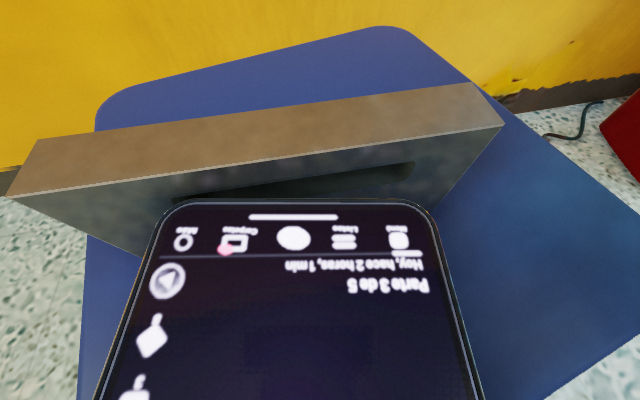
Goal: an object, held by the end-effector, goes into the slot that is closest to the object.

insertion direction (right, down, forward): [-0.17, -0.85, 0.50]
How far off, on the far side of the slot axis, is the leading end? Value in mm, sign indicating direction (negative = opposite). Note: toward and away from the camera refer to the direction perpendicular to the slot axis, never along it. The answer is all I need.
-2.2
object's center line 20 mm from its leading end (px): [298, 270]
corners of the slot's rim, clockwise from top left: [167, 198], [418, 160], [407, 181], [186, 216]
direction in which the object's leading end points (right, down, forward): [-0.01, -0.87, 0.50]
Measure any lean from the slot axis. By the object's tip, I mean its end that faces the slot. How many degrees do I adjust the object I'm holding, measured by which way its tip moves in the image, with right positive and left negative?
-9°
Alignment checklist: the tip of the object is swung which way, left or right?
right
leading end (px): [300, 204]
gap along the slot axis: 7.0 mm
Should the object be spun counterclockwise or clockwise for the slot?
Counterclockwise
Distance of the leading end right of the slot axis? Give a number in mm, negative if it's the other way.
-0.2
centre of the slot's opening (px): [298, 189]
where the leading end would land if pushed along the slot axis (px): [297, 185]
